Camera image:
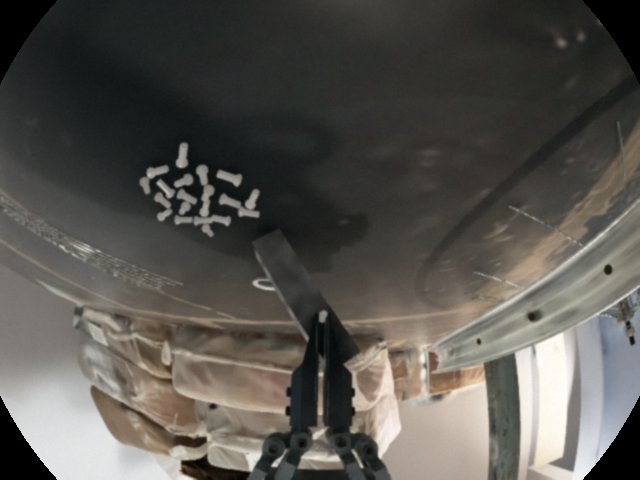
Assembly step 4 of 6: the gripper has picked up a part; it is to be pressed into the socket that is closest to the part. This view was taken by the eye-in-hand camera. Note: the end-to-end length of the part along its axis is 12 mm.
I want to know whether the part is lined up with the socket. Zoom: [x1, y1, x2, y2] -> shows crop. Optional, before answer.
[280, 270, 380, 370]
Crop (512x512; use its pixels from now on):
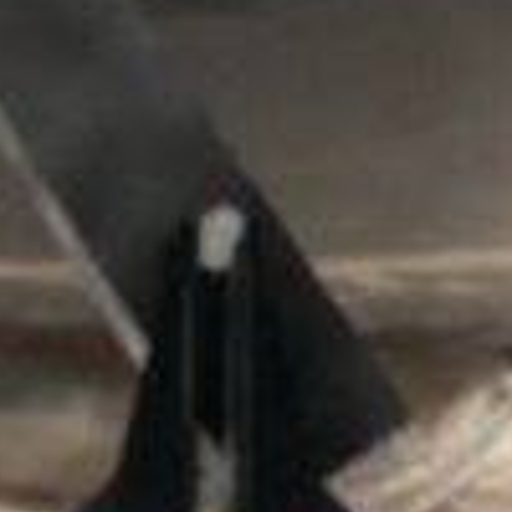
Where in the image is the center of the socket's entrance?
(187, 259)
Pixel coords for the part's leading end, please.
(213, 244)
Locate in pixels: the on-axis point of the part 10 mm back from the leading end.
(222, 228)
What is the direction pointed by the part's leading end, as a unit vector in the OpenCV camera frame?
[-0.09, 0.46, 0.88]
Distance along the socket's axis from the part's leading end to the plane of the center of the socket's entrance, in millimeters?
Can't tell exactly when looking along the axis: probably 0 to 14 mm. A side view would settle it.
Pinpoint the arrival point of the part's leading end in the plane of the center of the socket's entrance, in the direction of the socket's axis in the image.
(209, 249)
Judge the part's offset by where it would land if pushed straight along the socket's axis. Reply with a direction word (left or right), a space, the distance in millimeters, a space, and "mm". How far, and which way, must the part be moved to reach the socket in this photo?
left 2 mm
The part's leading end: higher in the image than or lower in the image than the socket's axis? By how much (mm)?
higher, 1 mm
